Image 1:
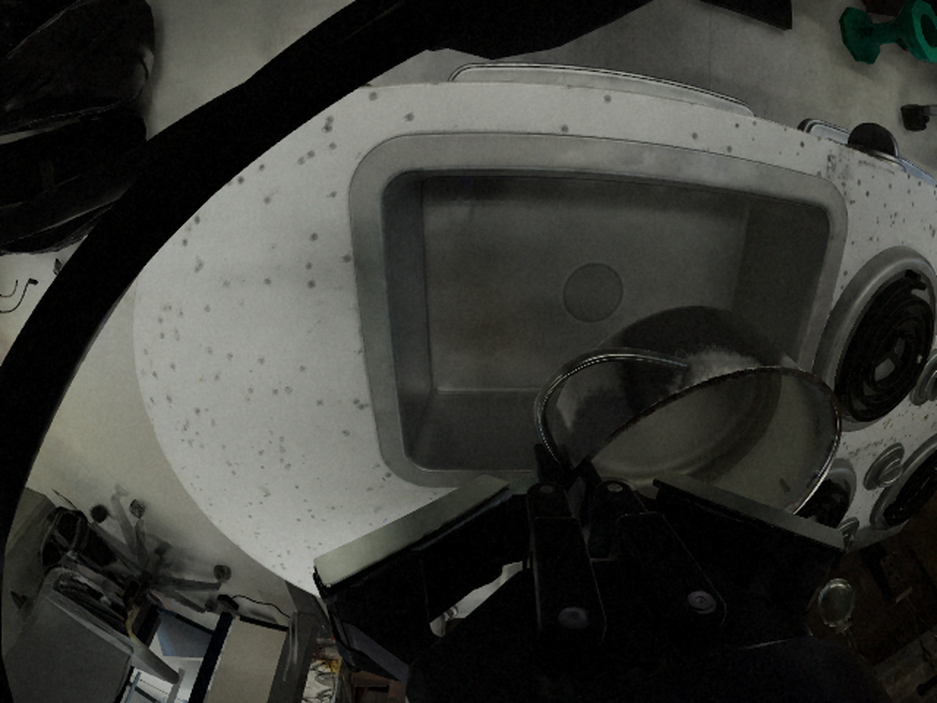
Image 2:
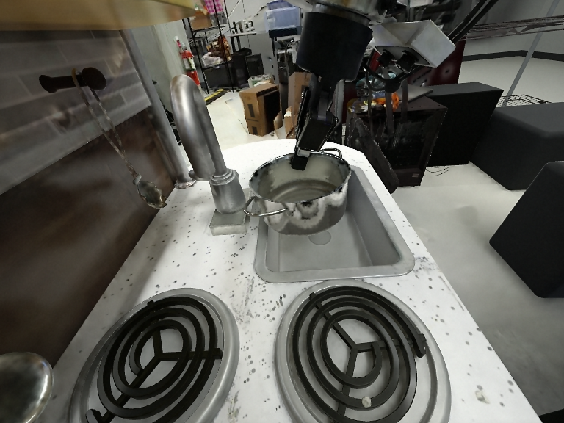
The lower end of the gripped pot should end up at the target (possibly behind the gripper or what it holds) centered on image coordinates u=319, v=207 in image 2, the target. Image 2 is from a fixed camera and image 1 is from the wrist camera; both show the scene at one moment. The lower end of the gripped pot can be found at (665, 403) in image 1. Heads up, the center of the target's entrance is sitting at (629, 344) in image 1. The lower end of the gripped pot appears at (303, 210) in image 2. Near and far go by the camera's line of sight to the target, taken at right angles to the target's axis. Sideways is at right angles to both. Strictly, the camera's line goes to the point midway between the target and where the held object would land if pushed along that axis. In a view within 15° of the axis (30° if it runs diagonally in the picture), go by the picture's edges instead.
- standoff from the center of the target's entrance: 13 mm
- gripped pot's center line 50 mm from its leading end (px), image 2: (299, 180)
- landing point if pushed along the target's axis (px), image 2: (303, 217)
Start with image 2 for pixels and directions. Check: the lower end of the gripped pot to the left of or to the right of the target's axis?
left
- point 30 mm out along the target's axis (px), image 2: (320, 191)
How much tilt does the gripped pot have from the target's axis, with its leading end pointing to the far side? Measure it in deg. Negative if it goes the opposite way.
-1
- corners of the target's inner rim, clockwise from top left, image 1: (378, 171), (833, 210), (759, 452), (407, 468)
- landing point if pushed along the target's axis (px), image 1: (656, 389)
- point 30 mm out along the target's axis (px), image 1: (650, 376)
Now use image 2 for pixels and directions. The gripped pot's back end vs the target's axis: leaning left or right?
left
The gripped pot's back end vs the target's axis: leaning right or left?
left
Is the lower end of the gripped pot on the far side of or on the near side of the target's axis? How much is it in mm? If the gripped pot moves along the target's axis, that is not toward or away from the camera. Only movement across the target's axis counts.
near side, 23 mm
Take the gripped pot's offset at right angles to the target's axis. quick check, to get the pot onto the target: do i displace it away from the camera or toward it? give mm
away from the camera, 23 mm
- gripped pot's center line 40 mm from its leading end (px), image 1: (692, 462)
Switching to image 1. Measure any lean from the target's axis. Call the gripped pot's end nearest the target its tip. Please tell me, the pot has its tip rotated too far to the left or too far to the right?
Too far to the right.
